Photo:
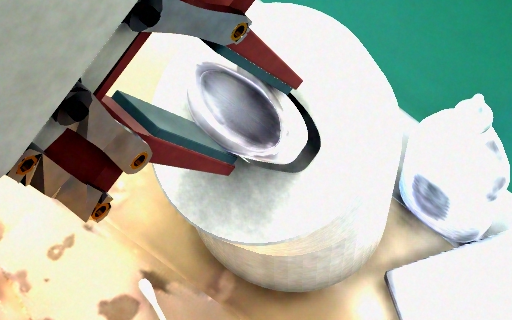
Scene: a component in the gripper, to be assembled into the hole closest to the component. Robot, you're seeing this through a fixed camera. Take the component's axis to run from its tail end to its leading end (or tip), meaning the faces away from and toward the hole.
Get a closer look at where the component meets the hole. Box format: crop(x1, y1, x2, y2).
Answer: crop(150, 0, 400, 250)
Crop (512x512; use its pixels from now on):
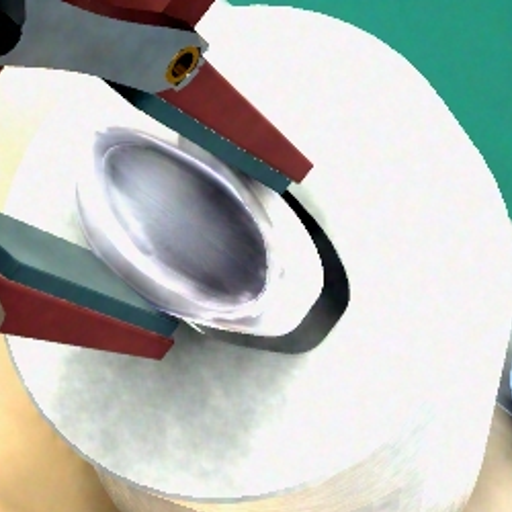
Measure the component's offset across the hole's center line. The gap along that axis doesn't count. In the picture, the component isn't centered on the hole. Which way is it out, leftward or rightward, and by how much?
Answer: Leftward, 2 mm
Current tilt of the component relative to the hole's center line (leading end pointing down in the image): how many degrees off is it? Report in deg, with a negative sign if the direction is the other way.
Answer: -2
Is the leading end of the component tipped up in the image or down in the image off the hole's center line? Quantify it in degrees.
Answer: 2 degrees up
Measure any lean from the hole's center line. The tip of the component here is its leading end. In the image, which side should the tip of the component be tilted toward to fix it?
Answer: Left
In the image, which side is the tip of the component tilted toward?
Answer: Right
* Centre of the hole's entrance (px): (228, 247)
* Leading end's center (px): (208, 234)
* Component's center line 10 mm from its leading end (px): (184, 222)
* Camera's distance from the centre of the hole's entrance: 35.5 cm
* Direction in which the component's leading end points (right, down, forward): [0.39, 0.16, 0.90]
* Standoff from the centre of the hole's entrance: 6 mm
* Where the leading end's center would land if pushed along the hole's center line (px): (219, 242)
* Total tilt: 5 degrees
